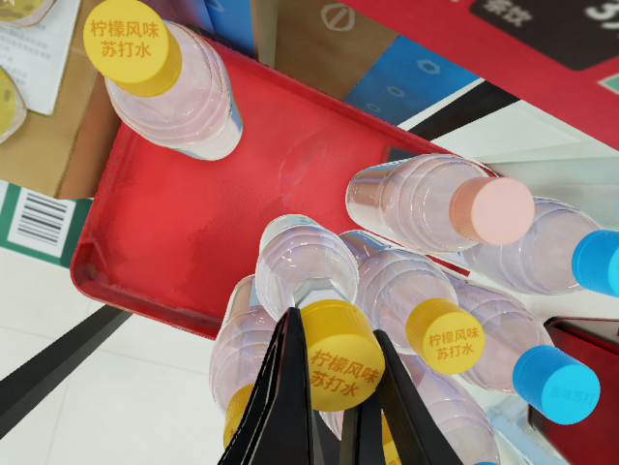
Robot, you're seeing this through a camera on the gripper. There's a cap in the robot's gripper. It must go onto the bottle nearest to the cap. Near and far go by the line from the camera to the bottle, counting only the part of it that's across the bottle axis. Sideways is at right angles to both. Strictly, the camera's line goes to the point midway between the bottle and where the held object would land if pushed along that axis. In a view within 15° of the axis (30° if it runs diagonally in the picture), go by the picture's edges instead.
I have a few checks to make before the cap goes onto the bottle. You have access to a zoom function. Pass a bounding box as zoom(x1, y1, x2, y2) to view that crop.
zoom(260, 220, 440, 400)
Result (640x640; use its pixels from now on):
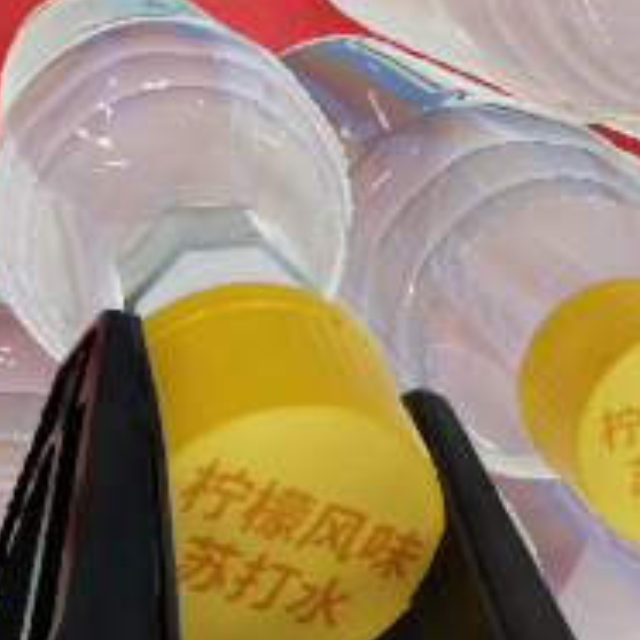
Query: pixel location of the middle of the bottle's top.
(224, 335)
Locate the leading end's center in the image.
(234, 419)
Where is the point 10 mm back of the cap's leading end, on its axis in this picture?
(258, 486)
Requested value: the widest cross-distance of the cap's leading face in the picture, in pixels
317
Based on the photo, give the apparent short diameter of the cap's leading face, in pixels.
254
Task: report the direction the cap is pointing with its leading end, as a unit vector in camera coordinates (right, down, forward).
[-0.18, -0.35, 0.92]
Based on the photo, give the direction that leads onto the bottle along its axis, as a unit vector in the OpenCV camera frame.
[-0.12, -0.12, 0.99]
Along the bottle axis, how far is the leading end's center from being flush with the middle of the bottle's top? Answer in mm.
28 mm
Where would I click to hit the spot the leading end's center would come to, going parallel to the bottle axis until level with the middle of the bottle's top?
(196, 323)
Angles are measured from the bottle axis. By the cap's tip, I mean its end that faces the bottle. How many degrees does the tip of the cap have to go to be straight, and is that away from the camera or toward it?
14°, away from the camera
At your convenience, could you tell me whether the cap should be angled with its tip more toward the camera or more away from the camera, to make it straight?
Away
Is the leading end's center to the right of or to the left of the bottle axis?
Left
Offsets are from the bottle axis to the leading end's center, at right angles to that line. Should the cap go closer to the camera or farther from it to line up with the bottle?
Farther
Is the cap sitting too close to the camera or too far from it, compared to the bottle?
Too close
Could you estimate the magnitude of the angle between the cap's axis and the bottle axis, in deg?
14
